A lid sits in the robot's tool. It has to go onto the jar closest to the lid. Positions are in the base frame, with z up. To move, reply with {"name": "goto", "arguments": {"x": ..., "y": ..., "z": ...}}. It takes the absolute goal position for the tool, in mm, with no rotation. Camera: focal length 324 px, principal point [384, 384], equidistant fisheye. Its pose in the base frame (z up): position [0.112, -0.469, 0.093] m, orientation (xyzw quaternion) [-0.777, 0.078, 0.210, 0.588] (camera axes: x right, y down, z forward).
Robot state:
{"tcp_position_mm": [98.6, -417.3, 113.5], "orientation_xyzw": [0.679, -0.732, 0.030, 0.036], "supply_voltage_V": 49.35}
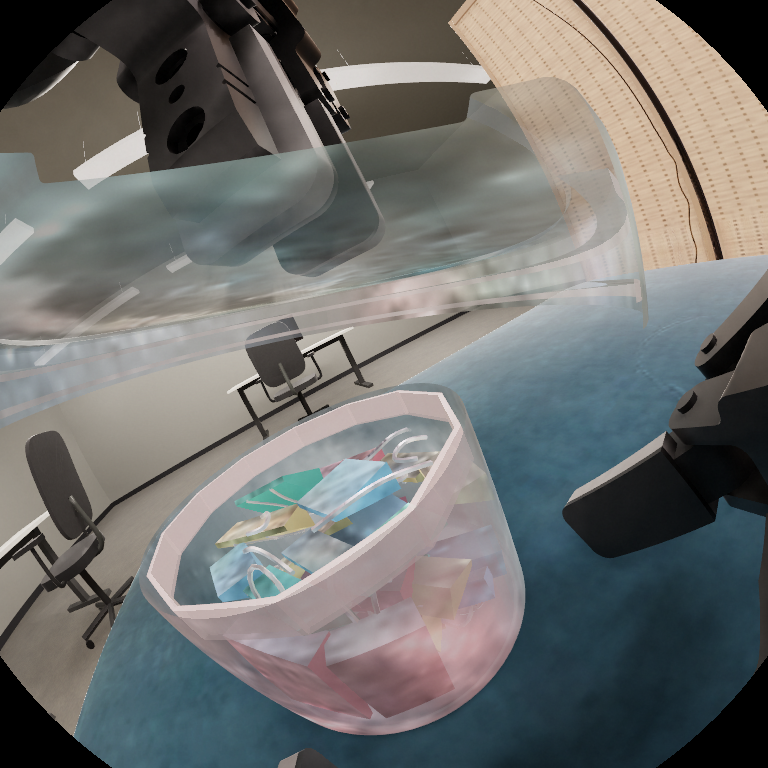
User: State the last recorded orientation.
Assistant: [0.679, -0.732, 0.030, 0.036]
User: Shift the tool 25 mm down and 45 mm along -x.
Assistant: {"name": "goto", "arguments": {"x": 53.6, "y": -417.3, "z": 88.5}}
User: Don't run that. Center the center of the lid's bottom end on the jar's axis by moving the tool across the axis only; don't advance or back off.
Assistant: {"name": "goto", "arguments": {"x": 74.0, "y": -400.1, "z": 113.5}}
